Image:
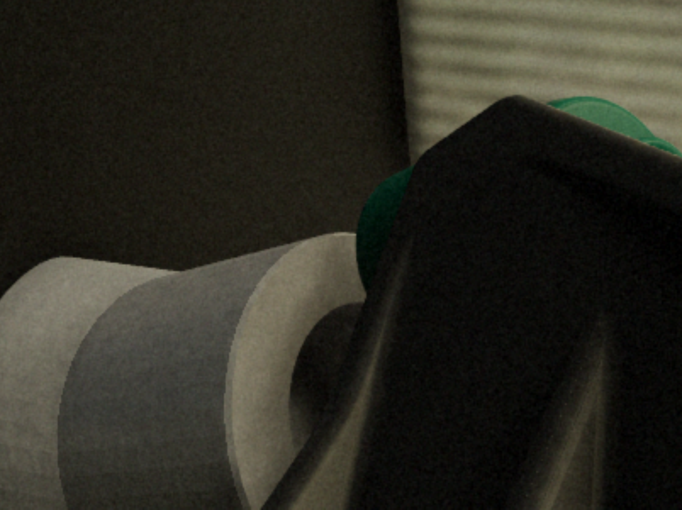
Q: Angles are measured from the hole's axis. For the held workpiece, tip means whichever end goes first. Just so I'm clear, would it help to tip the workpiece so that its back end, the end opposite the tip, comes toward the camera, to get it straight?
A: No
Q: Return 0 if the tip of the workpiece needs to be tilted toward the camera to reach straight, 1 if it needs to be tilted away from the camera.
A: 0
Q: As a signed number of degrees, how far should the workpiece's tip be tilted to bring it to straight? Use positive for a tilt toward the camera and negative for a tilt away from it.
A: +12°
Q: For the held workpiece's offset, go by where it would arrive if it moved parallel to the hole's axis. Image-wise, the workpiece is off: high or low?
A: High
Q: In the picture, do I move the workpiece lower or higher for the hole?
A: Move it lower in the picture.
